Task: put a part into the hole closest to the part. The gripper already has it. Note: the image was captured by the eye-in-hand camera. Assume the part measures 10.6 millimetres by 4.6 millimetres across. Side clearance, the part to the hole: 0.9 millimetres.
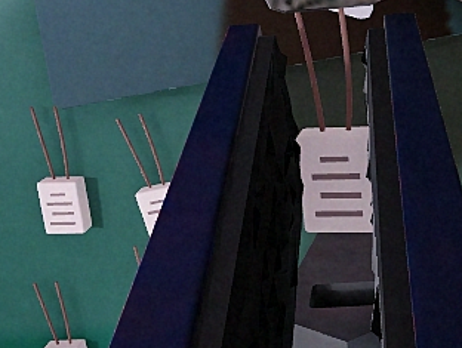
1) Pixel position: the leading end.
[343, 226]
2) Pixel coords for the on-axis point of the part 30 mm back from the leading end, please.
[325, 20]
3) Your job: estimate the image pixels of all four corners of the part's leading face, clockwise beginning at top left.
[311, 219], [381, 219], [377, 234], [304, 234]
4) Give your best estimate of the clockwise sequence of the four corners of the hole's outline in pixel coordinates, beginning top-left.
[312, 284], [389, 280], [390, 304], [308, 308]
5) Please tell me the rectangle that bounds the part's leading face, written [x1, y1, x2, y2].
[304, 219, 381, 234]
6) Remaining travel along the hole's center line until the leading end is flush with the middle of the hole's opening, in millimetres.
13 mm
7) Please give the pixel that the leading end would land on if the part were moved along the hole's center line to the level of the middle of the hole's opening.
[350, 301]
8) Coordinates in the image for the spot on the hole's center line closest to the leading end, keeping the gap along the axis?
[343, 220]
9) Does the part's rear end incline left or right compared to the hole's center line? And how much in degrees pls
0°
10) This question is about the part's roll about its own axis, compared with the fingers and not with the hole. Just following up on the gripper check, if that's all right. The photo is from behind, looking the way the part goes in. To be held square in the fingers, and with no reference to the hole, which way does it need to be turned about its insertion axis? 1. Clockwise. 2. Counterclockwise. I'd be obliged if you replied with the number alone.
2
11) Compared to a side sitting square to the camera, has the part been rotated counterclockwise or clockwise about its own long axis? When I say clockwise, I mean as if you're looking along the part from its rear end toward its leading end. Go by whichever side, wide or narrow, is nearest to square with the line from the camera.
clockwise
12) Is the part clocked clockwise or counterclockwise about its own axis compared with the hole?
clockwise
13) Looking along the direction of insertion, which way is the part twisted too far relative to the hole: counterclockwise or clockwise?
clockwise
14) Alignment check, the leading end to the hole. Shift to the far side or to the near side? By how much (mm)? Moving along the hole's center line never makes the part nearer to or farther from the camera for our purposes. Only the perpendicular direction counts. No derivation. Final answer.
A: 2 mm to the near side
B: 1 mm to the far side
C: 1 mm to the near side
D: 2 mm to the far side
D
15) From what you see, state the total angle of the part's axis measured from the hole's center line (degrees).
0°
